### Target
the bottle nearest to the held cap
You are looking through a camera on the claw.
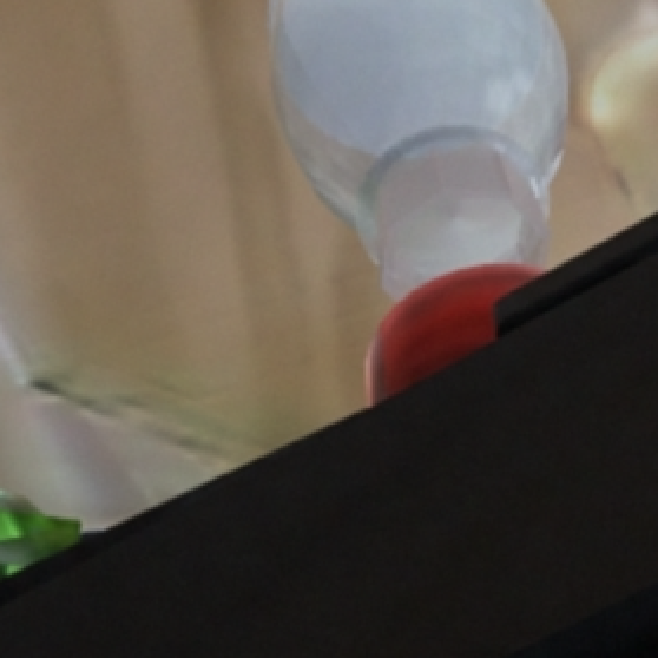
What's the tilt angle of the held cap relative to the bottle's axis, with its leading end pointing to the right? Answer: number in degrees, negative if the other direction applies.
1

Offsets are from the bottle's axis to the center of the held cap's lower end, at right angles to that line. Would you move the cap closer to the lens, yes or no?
No

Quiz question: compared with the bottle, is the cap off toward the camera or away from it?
Toward it

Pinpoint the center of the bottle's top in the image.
[465, 262]

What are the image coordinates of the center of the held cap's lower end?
[492, 365]

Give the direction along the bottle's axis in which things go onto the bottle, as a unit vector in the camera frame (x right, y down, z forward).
[-0.17, -0.52, 0.83]

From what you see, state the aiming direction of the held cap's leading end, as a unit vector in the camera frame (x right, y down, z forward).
[-0.16, -0.53, 0.84]

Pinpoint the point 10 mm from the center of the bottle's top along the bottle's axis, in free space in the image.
[475, 300]

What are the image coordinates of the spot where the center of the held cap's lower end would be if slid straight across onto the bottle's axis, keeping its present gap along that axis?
[495, 377]

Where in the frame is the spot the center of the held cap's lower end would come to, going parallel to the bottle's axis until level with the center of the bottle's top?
[462, 251]

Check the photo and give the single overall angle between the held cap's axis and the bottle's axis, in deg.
1 degree
